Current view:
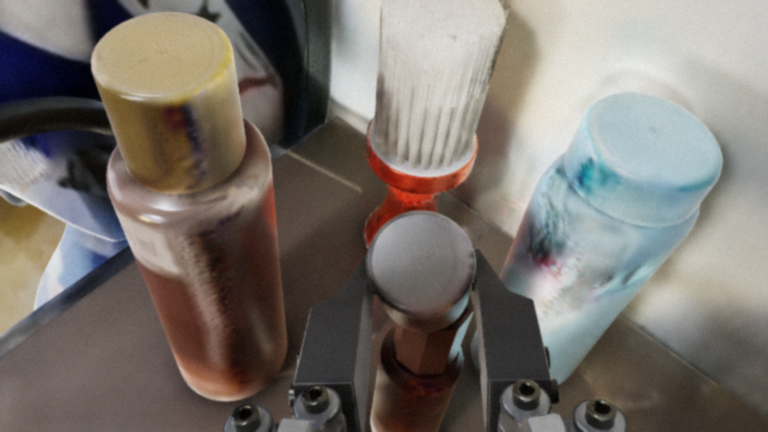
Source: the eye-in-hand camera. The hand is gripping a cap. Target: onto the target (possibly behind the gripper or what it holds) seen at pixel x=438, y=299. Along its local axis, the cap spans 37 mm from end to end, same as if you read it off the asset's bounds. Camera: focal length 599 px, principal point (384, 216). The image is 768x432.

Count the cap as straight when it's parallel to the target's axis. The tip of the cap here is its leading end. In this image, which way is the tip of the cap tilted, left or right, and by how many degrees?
Right, 4 degrees
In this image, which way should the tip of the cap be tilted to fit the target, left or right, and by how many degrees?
Left, 4 degrees
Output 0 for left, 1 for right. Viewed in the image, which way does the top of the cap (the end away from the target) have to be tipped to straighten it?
1
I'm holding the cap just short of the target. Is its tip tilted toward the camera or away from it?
Away from the camera.
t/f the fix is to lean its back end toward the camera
false
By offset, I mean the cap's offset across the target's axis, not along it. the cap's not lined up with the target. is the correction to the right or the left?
to the right
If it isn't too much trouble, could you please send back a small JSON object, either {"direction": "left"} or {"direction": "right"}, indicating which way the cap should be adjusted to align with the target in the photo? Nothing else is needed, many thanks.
{"direction": "right"}
